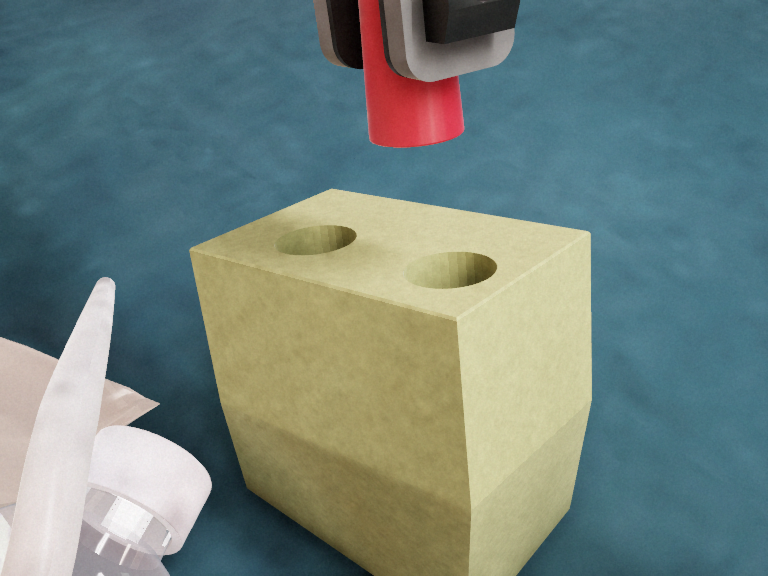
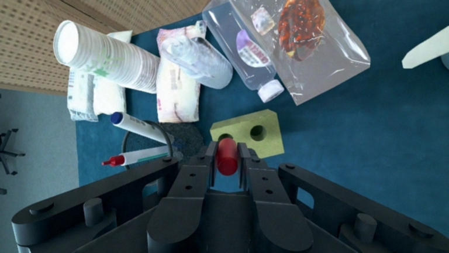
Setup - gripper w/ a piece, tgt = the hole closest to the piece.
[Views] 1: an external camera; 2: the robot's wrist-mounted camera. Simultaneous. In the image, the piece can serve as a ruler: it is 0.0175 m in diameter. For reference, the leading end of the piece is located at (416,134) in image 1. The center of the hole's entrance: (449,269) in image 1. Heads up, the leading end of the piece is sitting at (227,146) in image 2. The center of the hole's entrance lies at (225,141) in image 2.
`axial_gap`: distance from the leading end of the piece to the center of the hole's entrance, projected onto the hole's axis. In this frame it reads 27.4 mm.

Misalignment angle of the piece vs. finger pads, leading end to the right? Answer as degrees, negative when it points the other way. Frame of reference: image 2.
0

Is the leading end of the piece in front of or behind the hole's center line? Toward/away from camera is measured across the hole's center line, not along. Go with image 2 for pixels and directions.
In front

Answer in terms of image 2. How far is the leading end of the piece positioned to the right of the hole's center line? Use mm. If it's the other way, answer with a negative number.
2

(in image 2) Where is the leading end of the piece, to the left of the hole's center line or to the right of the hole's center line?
Right

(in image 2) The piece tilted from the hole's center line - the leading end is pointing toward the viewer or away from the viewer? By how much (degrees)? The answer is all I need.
0°
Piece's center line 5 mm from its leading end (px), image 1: (414,107)
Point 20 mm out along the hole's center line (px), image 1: (442,171)
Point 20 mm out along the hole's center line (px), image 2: (225,147)
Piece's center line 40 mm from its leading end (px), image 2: (227,164)
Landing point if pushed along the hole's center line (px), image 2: (227,138)
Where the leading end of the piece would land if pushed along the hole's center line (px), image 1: (428,271)
